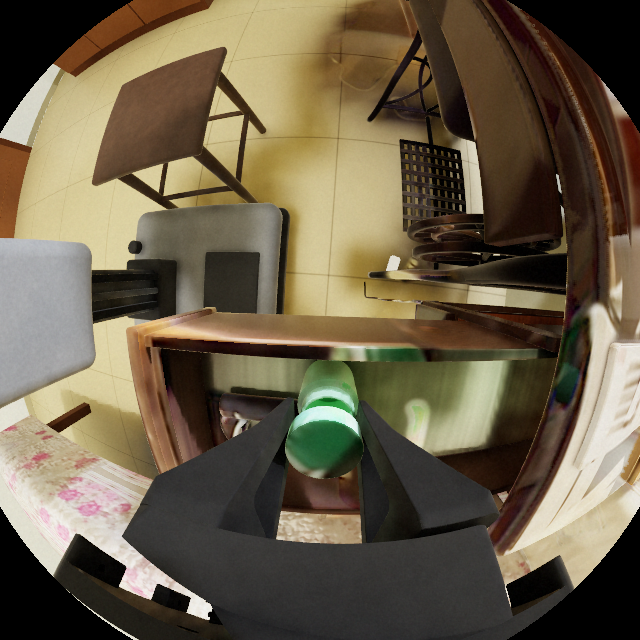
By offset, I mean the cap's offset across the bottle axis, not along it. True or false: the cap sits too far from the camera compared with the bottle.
True
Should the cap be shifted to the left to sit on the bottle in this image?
No
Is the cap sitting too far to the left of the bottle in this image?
Yes
